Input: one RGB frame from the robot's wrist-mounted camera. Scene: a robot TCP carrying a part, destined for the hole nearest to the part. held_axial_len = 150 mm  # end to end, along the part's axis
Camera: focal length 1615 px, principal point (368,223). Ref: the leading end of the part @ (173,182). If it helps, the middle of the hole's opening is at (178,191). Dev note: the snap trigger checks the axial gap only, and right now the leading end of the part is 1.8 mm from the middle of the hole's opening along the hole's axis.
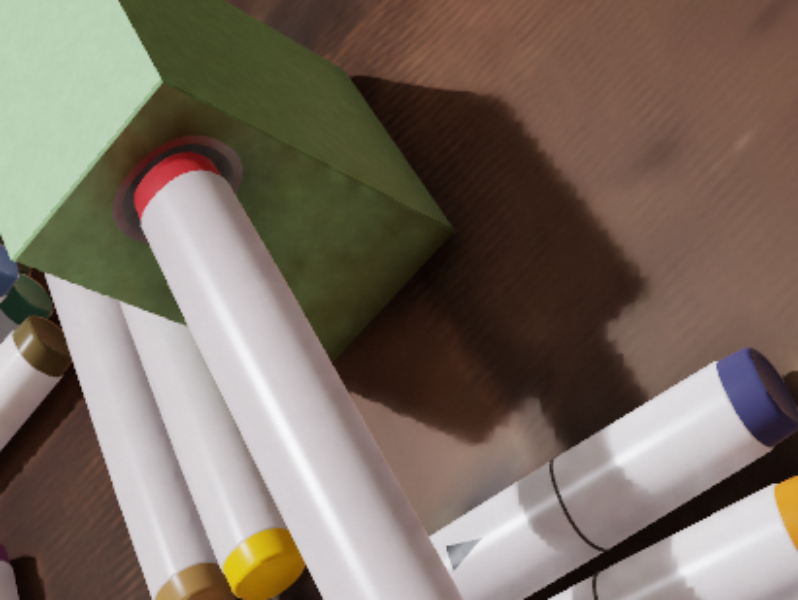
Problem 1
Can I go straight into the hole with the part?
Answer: Not yet. Tilt the part's tail end 6° towards the camera, pivoting on its leading end. Shift the part 4.0 mm away from the camera. Then slide it straight in.
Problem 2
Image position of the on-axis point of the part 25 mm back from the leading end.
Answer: (231,292)
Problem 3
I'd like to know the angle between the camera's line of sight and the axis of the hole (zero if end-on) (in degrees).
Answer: 43
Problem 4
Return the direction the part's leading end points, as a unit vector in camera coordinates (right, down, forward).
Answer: [-0.43, -0.68, 0.59]
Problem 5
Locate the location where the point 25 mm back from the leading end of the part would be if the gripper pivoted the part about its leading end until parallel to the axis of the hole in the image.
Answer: (225,283)
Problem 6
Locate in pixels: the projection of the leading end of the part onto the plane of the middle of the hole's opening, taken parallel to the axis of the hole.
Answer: (169,175)
